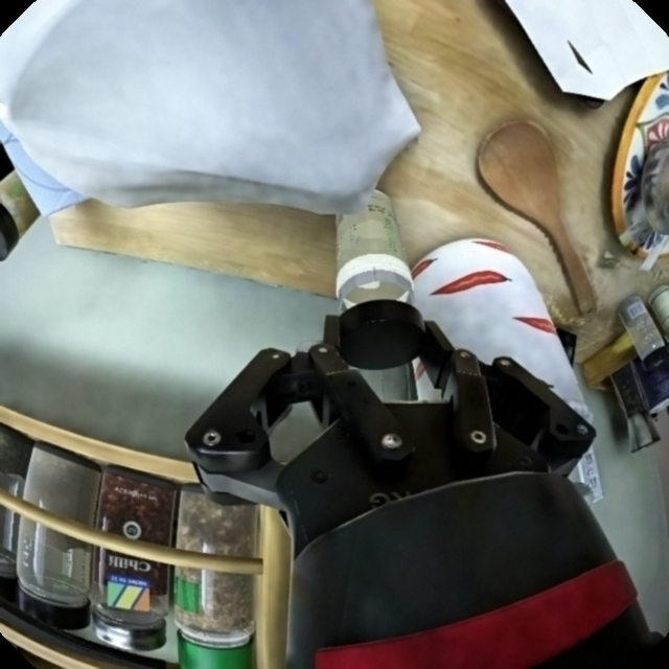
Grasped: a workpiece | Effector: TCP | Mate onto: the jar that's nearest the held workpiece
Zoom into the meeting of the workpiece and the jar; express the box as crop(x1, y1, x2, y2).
crop(310, 240, 460, 390)
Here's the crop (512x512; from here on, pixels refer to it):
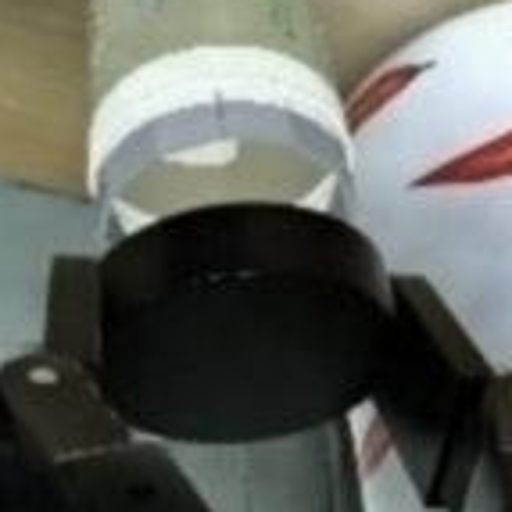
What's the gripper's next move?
Move the workpiece 1.9 mm towards the camera. Then guide it straight on.
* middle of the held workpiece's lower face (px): (234, 302)
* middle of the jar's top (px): (227, 226)
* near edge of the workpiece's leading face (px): (223, 200)
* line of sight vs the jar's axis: 50°
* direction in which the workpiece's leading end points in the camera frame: [-0.01, -0.82, 0.57]
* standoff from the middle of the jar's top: 14.5 mm
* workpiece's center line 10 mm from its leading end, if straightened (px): (240, 354)
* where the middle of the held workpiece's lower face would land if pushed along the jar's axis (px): (227, 233)
